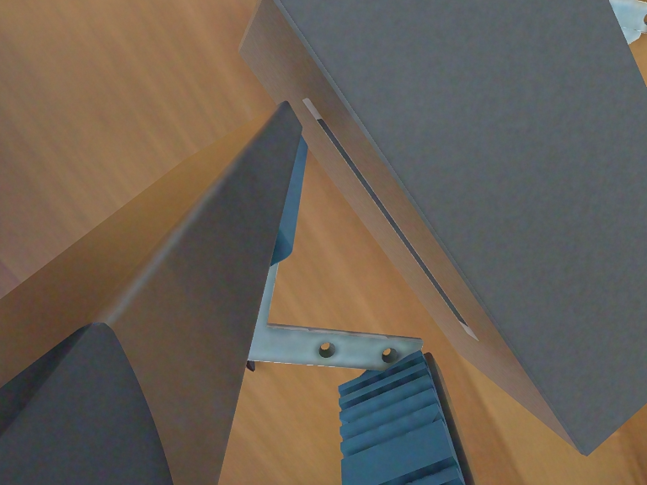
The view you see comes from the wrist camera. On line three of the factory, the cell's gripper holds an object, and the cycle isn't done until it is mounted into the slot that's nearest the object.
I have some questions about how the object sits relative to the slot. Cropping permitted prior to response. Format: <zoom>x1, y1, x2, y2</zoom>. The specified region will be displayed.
<zoom>200, 30, 550, 380</zoom>
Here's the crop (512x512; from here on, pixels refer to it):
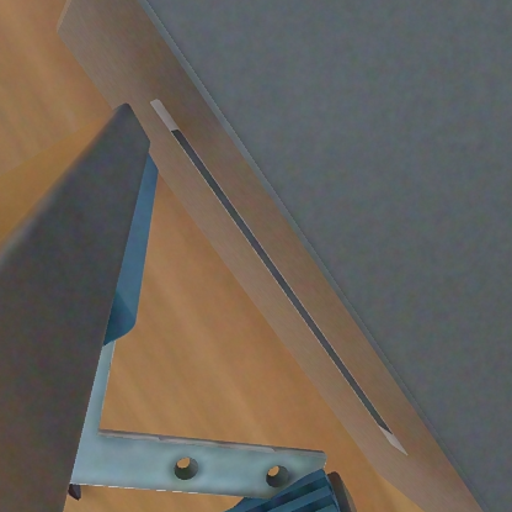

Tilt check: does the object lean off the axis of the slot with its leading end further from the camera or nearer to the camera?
nearer

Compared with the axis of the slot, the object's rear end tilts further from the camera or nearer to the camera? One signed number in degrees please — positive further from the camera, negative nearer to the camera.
2

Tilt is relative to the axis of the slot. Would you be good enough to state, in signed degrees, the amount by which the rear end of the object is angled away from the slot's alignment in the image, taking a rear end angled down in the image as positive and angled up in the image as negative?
-4°

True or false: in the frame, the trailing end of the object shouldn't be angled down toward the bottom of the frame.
False

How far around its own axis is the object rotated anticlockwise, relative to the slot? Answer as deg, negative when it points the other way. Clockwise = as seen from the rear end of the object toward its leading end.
-2

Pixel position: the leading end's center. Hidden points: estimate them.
(243,328)

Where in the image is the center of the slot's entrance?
(289,293)

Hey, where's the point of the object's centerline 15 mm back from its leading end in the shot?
(153,392)

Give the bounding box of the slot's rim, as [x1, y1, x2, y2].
[170, 129, 394, 435]

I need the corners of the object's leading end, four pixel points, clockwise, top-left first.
(139,170), (142,171), (331,462), (326,456)

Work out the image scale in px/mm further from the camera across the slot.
1.5

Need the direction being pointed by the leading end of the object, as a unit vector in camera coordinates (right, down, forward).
[0.82, -0.57, 0.03]

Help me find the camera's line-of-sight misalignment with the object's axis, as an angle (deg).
85°

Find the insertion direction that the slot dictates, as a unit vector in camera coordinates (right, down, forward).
[0.77, -0.63, 0.07]

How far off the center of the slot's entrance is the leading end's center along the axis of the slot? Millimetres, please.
7.9 mm

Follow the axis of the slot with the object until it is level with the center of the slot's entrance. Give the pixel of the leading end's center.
(288,291)
